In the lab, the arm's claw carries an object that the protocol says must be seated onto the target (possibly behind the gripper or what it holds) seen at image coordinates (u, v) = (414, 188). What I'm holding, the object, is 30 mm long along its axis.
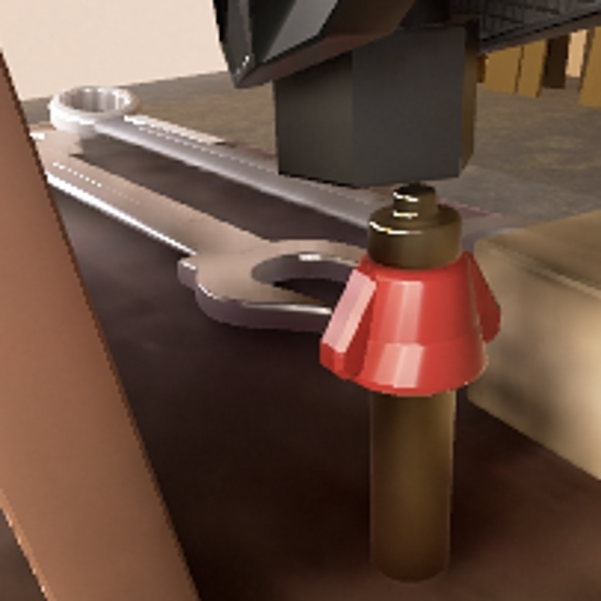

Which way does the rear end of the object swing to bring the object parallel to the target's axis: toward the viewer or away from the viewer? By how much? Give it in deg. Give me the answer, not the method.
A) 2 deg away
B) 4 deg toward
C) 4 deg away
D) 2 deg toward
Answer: D
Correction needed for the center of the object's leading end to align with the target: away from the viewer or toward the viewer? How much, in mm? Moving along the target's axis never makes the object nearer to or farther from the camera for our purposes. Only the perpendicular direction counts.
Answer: 8.4 mm toward
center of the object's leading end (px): [377, 165]
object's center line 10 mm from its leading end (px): [377, 78]
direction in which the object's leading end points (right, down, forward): [0.05, 0.88, 0.48]
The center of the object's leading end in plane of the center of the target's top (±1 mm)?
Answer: yes
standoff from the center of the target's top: 0.6 mm
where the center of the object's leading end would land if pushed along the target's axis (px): [377, 170]
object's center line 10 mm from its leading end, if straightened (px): [377, 78]
